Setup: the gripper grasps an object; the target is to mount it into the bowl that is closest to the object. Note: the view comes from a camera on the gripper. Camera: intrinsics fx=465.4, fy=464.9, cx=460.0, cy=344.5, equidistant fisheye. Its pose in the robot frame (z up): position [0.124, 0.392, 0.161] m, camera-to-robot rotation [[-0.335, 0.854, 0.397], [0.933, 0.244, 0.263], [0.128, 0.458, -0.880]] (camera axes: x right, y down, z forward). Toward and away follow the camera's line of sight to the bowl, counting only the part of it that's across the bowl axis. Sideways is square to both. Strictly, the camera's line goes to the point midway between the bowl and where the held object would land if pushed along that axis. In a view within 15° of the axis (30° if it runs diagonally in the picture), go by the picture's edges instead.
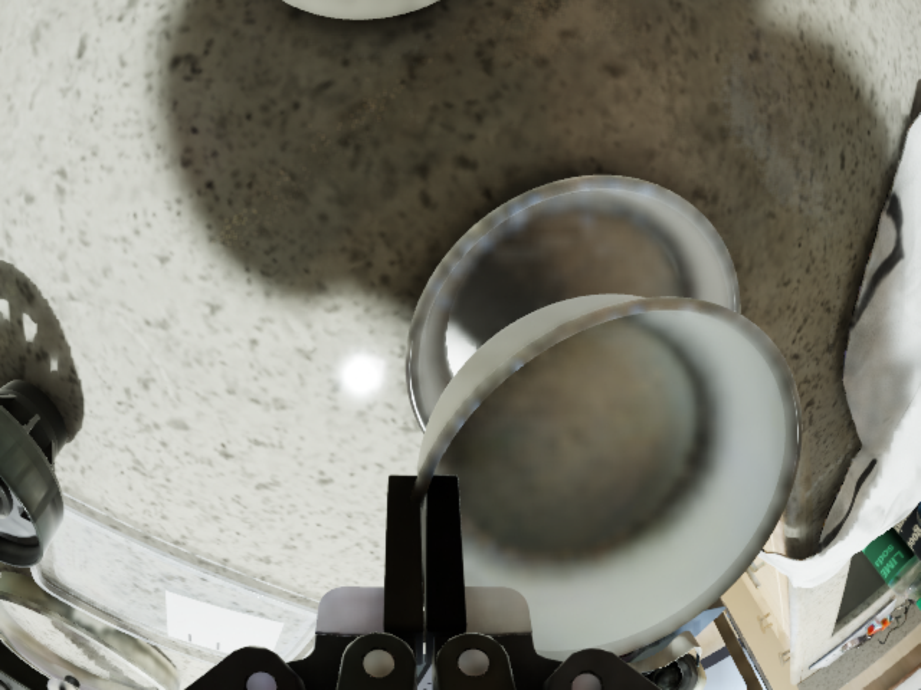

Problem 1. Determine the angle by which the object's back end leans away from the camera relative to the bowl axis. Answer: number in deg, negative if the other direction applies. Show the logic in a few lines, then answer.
If it were straight, the object would be seen about 46° from end-on
It's seen about 35° from end-on
Its back end leans 46 - 35 = 11° nearer to the camera, so its leading end points further from the camera
=> -11
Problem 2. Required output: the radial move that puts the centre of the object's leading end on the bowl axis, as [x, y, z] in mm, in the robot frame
[-17.9, 8.3, 0.0]
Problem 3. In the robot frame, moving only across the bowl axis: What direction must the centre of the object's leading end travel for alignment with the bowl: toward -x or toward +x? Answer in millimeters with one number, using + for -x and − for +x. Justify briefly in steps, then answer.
Move to the right ≈ 19.3 mm, along [-0.80, 0.60, 0.00]
Move further from the camera ≈ -4.1 mm, along [0.60, 0.80, 0.00]
x: 19.3 × -0.8 + -4.1 × 0.6 = -17.9 mm
=> 17.9
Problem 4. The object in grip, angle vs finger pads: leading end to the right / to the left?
Left
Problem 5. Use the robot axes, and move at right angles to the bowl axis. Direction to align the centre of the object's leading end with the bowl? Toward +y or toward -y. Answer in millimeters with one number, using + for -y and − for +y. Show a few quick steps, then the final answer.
Move to the right ≈ 19.3 mm, along [-0.80, 0.60, 0.00]
Move further from the camera ≈ -4.1 mm, along [0.60, 0.80, 0.00]
y: 19.3 × 0.6 + -4.1 × 0.8 = 8.3 mm
=> -8.3
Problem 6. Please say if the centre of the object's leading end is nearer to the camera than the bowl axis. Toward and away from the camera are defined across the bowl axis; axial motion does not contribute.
No
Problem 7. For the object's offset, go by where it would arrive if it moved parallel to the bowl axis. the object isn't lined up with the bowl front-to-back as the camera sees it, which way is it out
back, away from the camera
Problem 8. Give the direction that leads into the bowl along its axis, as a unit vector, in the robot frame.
[0.00, 0.00, -1.00]
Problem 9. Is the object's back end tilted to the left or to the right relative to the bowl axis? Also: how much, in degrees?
7° right
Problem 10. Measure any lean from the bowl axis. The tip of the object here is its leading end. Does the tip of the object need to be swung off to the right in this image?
Yes.
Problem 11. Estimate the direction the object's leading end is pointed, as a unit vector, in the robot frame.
[0.20, 0.07, -0.98]
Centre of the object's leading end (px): (579, 450)
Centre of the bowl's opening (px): (593, 364)
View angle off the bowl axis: 38°
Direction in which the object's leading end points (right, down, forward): [-0.13, -0.25, 0.96]
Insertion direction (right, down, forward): [-0.13, -0.46, 0.88]
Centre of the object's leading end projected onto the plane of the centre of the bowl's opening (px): (553, 400)
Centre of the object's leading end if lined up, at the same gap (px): (626, 409)
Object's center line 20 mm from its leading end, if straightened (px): (601, 493)
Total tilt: 13°
